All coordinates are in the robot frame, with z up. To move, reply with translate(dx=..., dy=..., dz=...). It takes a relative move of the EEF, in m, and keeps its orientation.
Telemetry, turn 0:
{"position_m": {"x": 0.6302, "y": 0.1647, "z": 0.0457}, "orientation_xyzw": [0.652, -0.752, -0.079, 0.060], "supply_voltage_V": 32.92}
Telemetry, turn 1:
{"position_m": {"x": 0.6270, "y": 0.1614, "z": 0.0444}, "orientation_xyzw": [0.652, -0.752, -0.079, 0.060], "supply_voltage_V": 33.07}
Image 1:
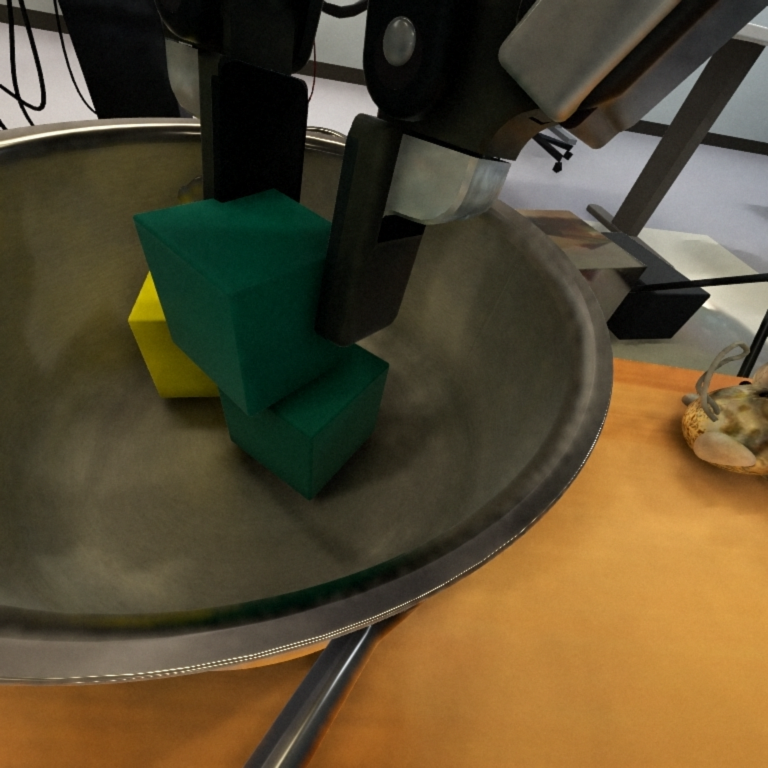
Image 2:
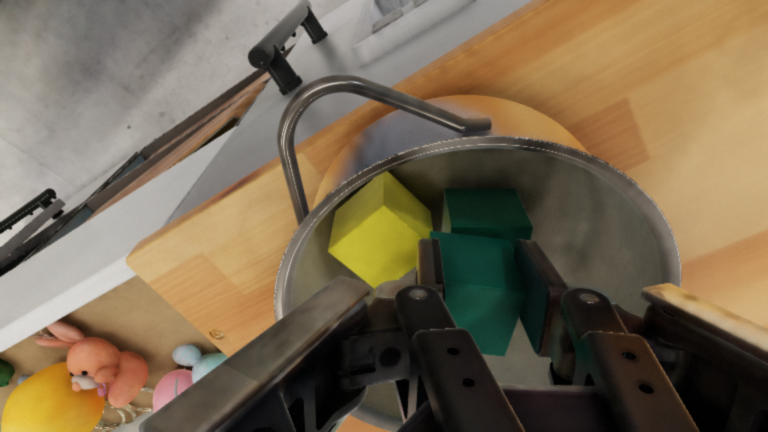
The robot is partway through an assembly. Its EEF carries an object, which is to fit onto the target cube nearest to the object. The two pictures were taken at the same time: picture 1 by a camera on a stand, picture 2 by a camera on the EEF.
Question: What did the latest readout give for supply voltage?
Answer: 33.07 V

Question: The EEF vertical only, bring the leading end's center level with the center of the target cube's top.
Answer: translate(dx=0.0000, dy=0.0000, dz=-0.0006)
